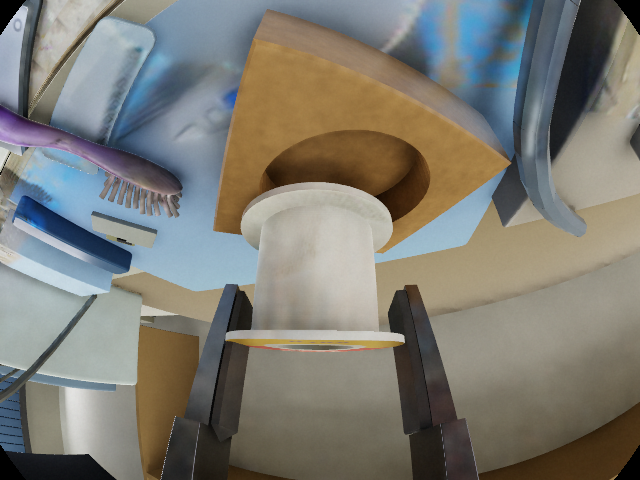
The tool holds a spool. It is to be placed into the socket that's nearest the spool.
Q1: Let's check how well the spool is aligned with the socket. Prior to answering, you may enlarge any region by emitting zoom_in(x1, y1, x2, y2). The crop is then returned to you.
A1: zoom_in(130, 40, 450, 360)
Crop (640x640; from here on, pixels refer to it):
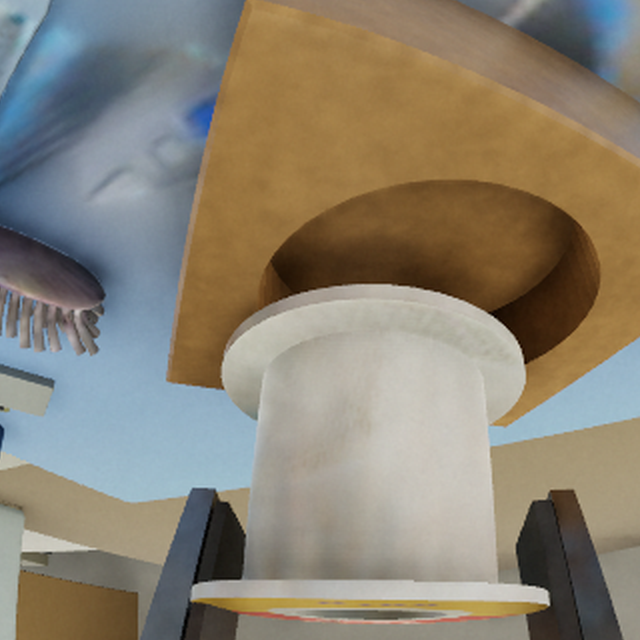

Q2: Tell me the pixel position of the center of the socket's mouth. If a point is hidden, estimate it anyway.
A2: (432, 311)

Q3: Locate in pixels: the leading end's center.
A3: (373, 380)

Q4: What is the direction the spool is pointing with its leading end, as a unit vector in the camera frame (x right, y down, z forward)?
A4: [0.01, -0.89, 0.46]

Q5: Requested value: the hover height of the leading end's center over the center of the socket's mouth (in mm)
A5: 3

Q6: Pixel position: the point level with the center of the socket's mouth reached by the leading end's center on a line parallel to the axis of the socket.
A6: (372, 363)

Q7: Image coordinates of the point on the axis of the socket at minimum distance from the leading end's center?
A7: (434, 330)

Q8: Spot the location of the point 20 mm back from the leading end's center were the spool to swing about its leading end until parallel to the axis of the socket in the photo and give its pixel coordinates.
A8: (379, 497)

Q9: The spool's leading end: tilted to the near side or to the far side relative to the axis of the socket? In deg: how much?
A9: 1.9° to the far side

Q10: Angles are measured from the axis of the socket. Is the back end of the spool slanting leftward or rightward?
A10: It slants leftward.

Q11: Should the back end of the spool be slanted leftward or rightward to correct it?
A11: It should be slanted rightward.

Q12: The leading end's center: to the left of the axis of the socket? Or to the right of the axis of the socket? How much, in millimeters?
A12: 10 mm left

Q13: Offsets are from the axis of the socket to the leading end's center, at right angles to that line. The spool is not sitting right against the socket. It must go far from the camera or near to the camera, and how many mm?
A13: Near to the camera, by 14 mm.
